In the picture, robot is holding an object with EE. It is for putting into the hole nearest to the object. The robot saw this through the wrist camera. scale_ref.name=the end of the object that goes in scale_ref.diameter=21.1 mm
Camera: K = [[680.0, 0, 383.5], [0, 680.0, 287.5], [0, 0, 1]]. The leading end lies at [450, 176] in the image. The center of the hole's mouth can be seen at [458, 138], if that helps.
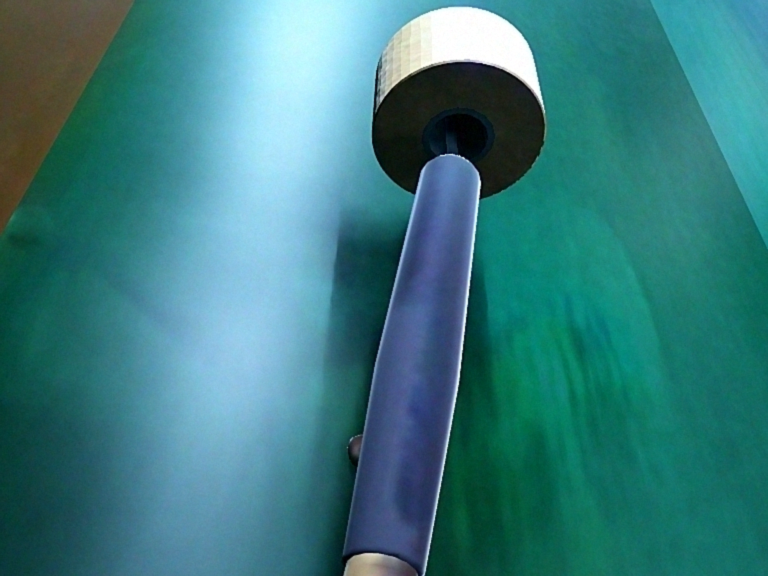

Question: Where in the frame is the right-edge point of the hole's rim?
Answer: [488, 136]
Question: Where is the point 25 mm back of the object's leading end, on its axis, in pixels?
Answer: [443, 216]
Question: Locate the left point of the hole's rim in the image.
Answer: [428, 141]
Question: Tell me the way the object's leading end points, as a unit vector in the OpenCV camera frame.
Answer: [0.16, -0.65, 0.75]
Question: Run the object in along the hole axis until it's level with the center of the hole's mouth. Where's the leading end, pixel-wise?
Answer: [448, 138]
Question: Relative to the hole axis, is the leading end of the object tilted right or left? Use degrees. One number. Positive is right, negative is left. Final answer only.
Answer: 7
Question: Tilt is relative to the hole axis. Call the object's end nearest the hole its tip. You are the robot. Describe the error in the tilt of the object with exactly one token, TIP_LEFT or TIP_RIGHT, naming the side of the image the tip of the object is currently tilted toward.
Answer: TIP_RIGHT
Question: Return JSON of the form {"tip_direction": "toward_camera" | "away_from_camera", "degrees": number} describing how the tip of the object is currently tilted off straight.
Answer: {"tip_direction": "away_from_camera", "degrees": 9}
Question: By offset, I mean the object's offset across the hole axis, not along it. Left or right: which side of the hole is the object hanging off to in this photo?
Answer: left
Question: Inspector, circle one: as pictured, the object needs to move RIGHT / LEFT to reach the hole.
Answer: Right
